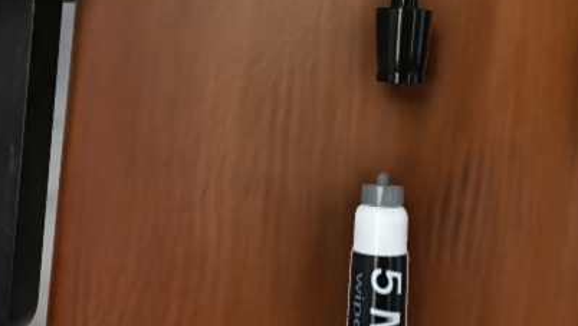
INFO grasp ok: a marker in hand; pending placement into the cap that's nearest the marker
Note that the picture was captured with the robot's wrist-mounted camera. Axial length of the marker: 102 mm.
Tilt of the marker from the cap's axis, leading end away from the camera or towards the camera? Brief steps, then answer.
Leading end at (383, 172)
30 mm back along its center line: (378, 275)
If it were straight, that would be at (377, 267)
The difference has a component of 10.8 px towards the camera
At about 1.54 px/mm, that's 10.8 / 1.54 = 7.0 mm
Its back end leans asin(7.0 / 30) = 13° that way, so its leading end points away from the camera
Answer: Away
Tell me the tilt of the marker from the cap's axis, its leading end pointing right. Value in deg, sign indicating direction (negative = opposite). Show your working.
Leading end at (383, 172)
30 mm back along its center line: (378, 275)
If it were straight, that would be at (377, 267)
The difference has a component of 2.1 px right
At about 3.23 px/mm, that's 2.1 / 3.23 = 0.7 mm
Its back end leans asin(0.7 / 30) = 1° that way, so its leading end points left
Answer: -1
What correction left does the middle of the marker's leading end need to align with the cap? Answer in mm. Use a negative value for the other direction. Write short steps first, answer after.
Leading end at (383, 172), cap at (399, 82)
Gap along the axis ≈ 29.1 mm
Pushed straight in, it lands at (389, 81)
Its miss has a component of 10.2 px left
Scale that way ≈ 3.15 px/mm
Offset = 10.2 / 3.15 = 3.2 mm
Answer: -3.2
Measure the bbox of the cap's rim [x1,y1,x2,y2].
[377, 80, 421, 84]
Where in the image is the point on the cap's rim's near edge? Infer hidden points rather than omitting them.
(399, 83)
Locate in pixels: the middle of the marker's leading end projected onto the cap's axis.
(393, 173)
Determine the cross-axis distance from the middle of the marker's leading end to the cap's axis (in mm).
3.2
